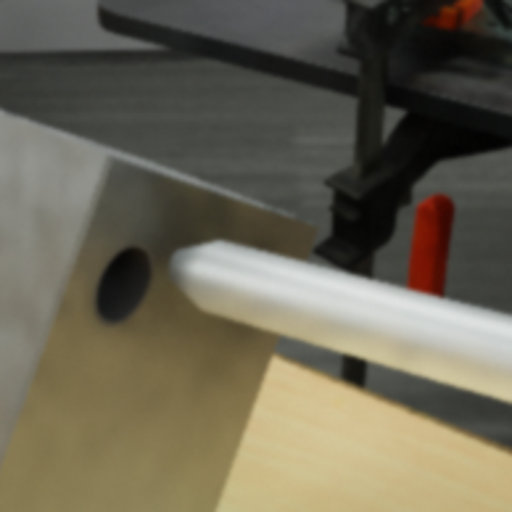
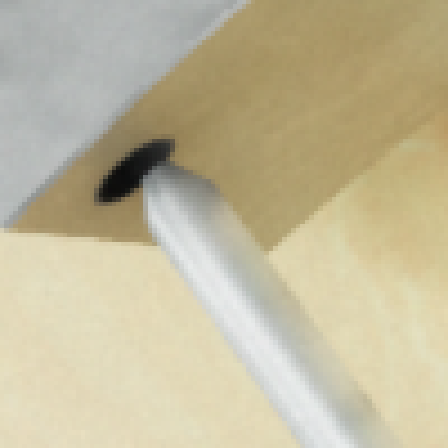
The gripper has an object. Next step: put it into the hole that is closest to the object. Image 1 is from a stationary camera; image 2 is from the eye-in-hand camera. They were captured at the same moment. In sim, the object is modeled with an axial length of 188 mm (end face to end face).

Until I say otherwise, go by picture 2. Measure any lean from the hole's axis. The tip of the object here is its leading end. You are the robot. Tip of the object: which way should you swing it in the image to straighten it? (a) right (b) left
b
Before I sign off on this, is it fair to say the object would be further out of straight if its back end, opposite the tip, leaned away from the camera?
No
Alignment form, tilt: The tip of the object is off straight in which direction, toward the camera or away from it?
The tip is off straight by 6° away from the camera.
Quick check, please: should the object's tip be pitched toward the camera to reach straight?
Yes
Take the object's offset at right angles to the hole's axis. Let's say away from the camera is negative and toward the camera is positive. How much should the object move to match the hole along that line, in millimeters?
-3.8 mm
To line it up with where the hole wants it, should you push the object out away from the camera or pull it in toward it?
Push out
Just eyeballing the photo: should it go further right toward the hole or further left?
It should go further left.
